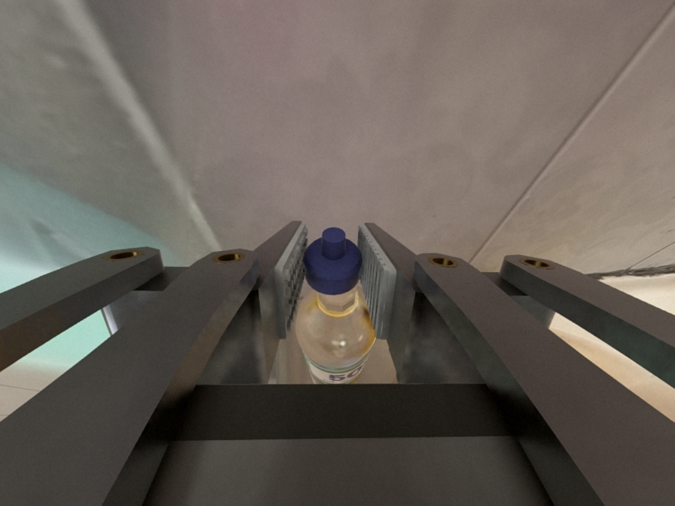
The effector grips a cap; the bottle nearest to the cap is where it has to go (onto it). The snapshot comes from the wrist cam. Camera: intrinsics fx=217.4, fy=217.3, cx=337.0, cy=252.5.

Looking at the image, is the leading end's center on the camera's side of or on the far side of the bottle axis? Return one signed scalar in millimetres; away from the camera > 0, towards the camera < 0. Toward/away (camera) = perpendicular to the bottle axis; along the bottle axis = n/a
-1

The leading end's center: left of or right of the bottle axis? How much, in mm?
Left, 3 mm

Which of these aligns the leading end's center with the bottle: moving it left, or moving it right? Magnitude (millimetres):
Right, 3 mm

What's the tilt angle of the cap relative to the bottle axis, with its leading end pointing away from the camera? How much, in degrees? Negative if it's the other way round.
-4

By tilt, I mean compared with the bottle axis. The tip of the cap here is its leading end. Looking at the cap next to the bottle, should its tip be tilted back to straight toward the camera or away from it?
Its tip should be tilted back away from the camera.

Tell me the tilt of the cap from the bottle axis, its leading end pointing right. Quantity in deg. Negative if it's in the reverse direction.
-1

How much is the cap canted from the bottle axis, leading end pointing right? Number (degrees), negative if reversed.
-1
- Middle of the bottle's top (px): (337, 288)
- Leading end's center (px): (332, 271)
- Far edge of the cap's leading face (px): (332, 252)
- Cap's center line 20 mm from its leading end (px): (333, 238)
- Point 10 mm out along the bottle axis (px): (338, 277)

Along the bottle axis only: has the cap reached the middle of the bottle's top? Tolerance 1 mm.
No
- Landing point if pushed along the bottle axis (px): (332, 289)
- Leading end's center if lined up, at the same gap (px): (338, 270)
